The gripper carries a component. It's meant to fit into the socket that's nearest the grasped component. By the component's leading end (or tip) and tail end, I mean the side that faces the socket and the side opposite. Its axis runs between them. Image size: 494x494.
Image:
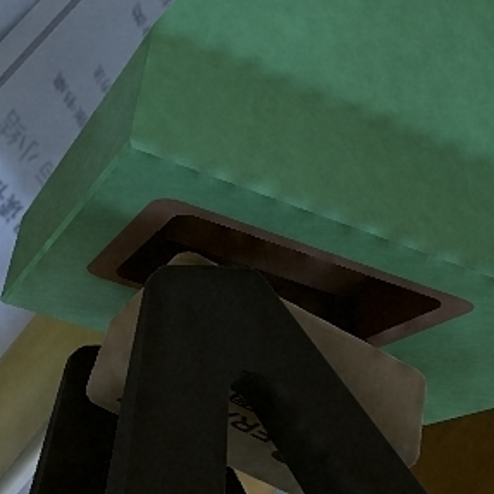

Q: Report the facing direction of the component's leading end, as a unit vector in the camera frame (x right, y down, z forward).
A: [0.24, -0.77, 0.59]
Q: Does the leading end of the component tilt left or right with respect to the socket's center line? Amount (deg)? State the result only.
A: Right, 5°
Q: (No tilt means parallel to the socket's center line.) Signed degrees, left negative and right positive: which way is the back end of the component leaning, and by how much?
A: -5°
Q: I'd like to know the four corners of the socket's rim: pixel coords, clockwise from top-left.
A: (110, 274), (180, 210), (449, 303), (344, 347)
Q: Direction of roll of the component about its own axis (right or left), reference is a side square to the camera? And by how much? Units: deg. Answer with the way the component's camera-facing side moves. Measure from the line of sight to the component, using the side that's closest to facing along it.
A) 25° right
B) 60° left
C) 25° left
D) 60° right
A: A
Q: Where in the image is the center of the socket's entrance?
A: (273, 288)
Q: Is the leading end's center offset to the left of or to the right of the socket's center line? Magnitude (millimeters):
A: Left, 0.2 mm
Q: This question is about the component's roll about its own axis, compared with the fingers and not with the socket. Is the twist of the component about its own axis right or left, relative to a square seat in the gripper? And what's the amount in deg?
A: 0°
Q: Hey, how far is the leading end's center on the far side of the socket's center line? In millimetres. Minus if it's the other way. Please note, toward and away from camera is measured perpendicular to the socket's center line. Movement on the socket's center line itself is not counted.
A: 3.0
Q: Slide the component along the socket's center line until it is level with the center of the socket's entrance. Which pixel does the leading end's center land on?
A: (271, 296)
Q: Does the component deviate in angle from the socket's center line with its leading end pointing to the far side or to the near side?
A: Far side
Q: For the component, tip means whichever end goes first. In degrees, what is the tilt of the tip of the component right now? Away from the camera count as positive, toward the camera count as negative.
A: +12°
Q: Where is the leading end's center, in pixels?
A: (265, 343)
